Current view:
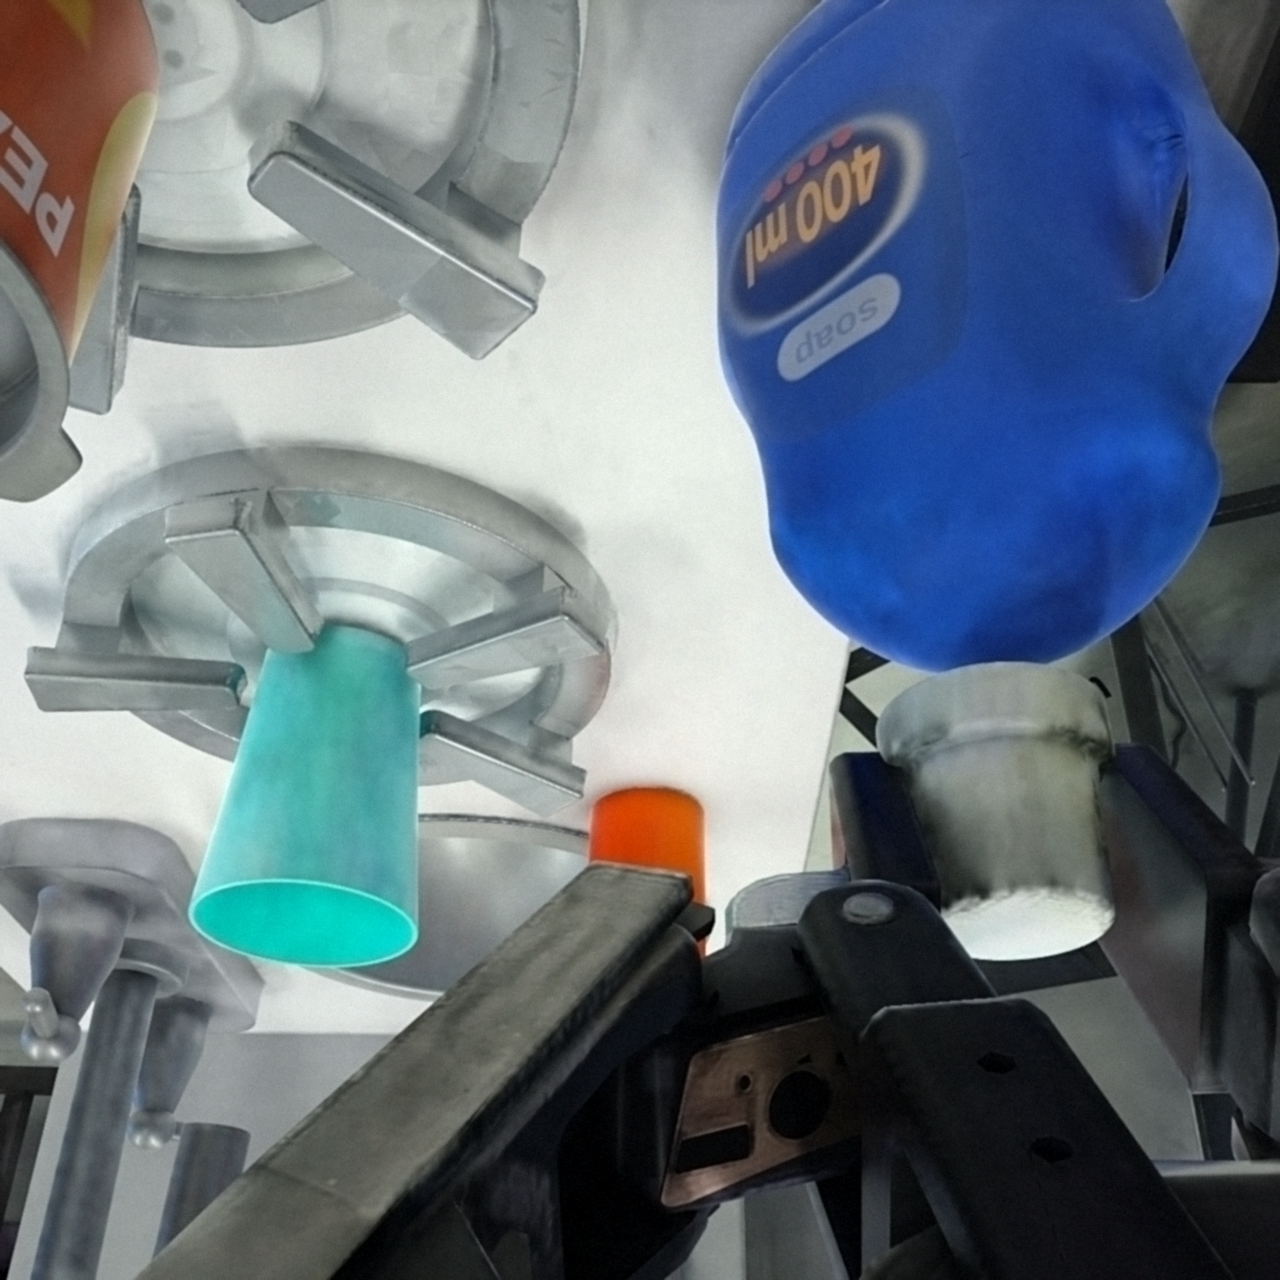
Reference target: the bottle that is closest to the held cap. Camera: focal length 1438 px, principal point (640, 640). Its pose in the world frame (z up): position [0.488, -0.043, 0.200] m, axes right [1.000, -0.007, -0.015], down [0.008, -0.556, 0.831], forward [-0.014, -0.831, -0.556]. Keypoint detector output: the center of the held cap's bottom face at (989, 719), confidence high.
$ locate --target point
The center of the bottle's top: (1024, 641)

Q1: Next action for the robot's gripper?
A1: Move the held cap 5.1 mm right. Then slide it straight on.
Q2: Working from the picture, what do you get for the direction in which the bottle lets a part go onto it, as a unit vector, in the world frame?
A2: [0.00, 0.00, -1.00]
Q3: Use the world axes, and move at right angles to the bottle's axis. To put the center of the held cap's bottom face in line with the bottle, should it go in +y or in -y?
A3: +y
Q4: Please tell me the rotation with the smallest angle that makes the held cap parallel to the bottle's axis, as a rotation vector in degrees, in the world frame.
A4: [-1, 0, 0]
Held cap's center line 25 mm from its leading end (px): (1019, 929)
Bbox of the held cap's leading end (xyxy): [875, 660, 1105, 772]
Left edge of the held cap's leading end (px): (876, 734)
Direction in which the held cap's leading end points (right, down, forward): [0.01, -0.84, 0.55]
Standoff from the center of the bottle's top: 9.8 mm
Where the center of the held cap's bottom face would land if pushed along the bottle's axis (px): (979, 647)
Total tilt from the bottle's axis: 1°
